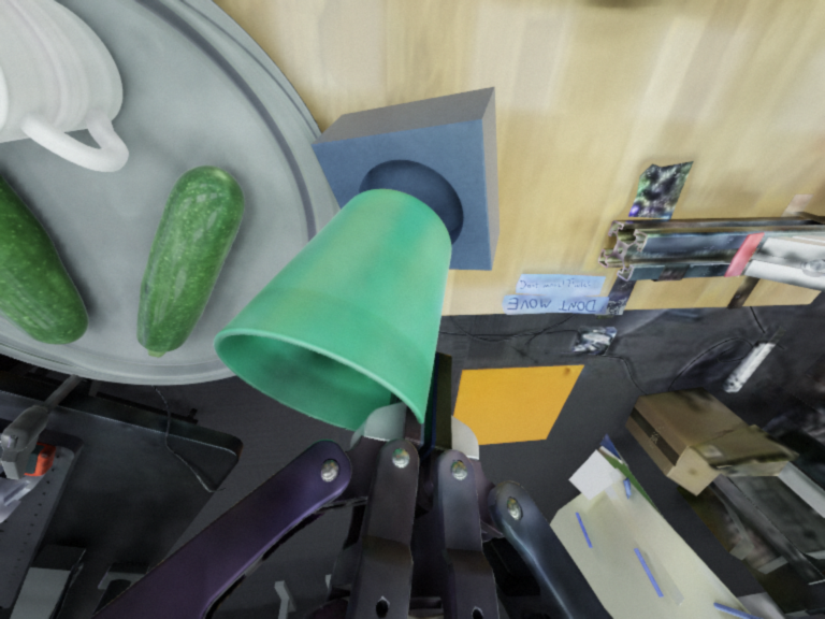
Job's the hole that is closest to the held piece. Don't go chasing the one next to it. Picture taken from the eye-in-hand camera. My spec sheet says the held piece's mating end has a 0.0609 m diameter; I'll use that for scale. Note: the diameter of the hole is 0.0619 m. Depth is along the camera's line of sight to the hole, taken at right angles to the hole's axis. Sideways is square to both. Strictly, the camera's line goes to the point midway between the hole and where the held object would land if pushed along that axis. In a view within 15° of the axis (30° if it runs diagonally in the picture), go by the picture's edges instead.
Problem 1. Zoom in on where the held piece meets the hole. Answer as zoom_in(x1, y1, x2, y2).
zoom_in(250, 80, 610, 440)
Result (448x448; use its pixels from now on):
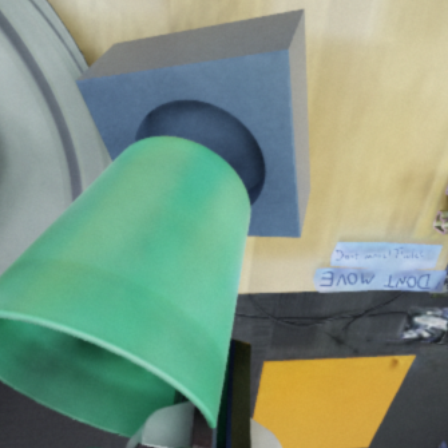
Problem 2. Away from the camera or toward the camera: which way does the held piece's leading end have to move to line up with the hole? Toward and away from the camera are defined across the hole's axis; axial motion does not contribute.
Away
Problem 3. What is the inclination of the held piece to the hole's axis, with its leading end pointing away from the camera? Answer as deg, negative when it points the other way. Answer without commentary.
0.4
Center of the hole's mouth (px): (197, 167)
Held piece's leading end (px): (181, 199)
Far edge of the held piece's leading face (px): (161, 239)
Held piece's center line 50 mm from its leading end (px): (133, 296)
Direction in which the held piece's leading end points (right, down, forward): [0.28, -0.76, 0.58]
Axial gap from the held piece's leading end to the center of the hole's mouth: 28 mm
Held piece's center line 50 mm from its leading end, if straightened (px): (132, 296)
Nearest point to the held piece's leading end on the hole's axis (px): (177, 207)
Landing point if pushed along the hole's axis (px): (201, 159)
